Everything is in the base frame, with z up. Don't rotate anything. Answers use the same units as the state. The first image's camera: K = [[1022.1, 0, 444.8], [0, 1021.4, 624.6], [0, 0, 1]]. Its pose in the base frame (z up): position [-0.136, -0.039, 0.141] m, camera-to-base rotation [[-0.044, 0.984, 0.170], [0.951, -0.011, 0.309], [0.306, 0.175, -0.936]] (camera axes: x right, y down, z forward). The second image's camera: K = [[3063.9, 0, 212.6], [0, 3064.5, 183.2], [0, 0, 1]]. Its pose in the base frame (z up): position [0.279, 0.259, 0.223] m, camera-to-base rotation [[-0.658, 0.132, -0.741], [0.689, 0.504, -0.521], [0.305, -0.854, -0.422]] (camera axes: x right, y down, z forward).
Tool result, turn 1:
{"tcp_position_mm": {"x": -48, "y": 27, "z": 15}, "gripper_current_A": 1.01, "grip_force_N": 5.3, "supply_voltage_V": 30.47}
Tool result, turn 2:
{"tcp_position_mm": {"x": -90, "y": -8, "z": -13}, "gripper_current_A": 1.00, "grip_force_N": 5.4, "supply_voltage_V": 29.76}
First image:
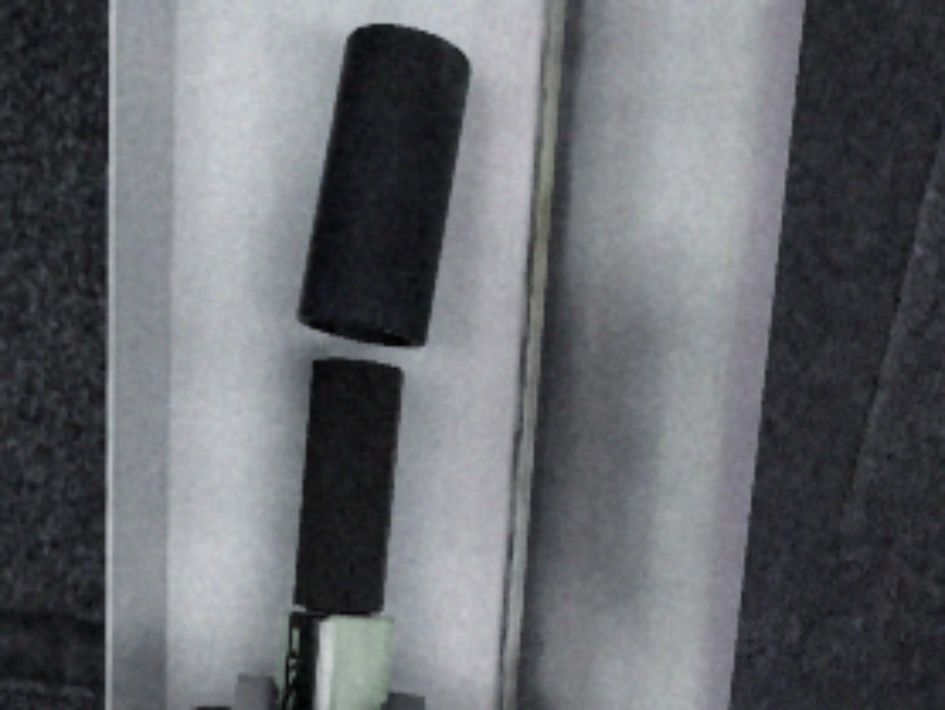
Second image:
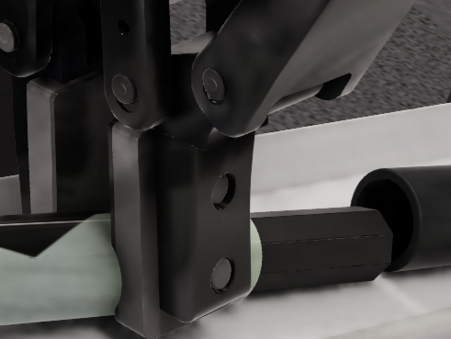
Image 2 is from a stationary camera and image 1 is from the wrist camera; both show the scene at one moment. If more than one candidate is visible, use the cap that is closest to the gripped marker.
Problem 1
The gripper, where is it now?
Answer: {"x": -90, "y": -8, "z": -13}
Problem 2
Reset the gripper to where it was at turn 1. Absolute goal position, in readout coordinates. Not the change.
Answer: {"x": -48, "y": 27, "z": 15}
